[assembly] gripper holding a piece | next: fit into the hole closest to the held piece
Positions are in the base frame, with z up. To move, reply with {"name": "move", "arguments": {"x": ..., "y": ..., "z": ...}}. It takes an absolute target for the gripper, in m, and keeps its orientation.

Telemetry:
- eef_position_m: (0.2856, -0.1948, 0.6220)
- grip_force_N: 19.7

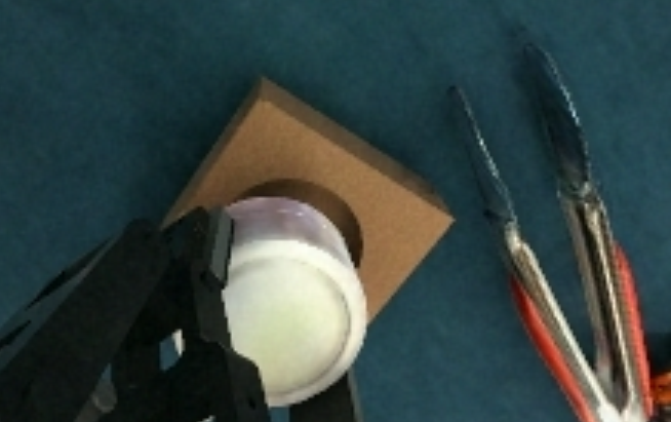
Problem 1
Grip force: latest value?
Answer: 19.7 N
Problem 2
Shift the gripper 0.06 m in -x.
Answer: {"name": "move", "arguments": {"x": 0.2256, "y": -0.1948, "z": 0.6220}}
